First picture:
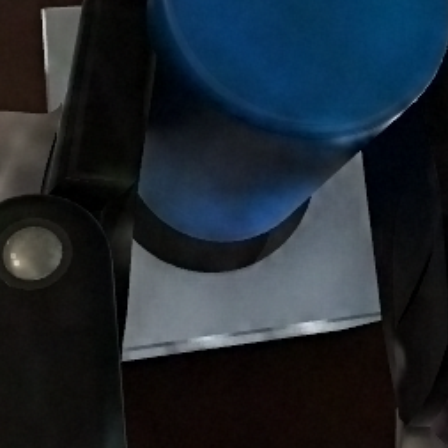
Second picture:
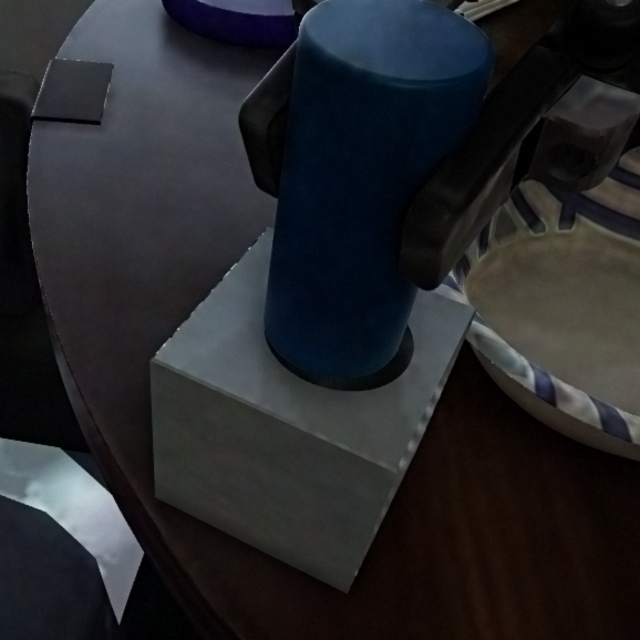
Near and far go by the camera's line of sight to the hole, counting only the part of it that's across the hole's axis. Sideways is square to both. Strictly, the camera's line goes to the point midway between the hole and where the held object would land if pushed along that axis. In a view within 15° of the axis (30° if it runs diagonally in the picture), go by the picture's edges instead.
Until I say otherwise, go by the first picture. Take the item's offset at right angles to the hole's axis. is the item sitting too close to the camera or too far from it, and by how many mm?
too far from the camera, 2 mm
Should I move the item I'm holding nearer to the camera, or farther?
I should move it nearer.
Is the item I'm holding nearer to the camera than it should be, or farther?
It's farther than it should be.
